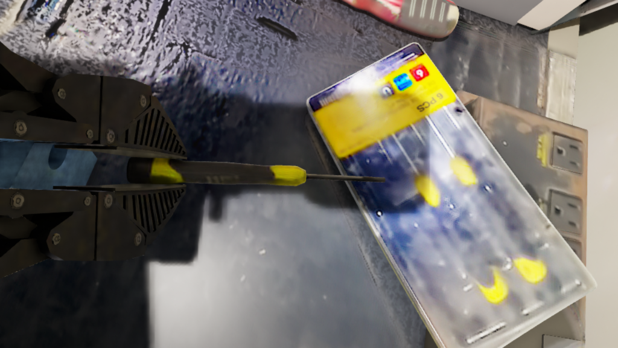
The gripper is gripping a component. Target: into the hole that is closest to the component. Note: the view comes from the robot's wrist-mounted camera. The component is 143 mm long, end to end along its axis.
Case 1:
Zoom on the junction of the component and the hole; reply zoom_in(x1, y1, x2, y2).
zoom_in(0, 60, 260, 320)
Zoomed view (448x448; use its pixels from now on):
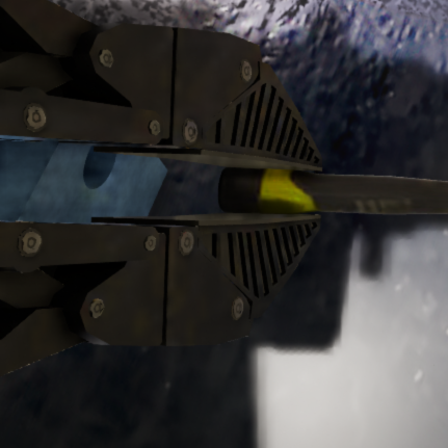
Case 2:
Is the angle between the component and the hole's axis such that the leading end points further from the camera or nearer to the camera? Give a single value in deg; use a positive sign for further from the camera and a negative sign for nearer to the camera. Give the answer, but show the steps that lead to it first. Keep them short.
If it were straight, the component would be seen about 74° from end-on
It's seen about 73° from end-on
Its back end leans 74 - 73 = 1° nearer to the camera, so its leading end points further from the camera
=> 1
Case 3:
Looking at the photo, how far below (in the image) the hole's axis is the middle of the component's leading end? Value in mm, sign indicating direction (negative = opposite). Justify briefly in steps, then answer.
Leading end at (224, 189), hole at (100, 160)
Gap along the axis ≈ 36.4 mm
Pushed straight in, it lands at (100, 159)
Its miss has a component of 1.5 px toward the top of the picture
Scale that way ≈ 3.33 px/mm
Offset = 1.5 / 3.33 = 0.5 mm
=> -0.5
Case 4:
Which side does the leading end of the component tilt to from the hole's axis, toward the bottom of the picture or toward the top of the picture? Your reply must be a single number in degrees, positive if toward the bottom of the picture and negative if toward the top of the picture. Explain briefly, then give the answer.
Leading end at (224, 189)
50 mm back along its center line: (388, 196)
If it were straight, that would be at (383, 227)
The difference has a component of 32.1 px toward the top of the picture
At about 3.09 px/mm, that's 32.1 / 3.09 = 10.4 mm
Its back end leans asin(10.4 / 50) = 12° that way, so its leading end points toward the bottom of the picture
=> 12
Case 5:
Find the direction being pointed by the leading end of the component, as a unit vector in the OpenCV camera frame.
[-0.99, -0.04, -0.16]
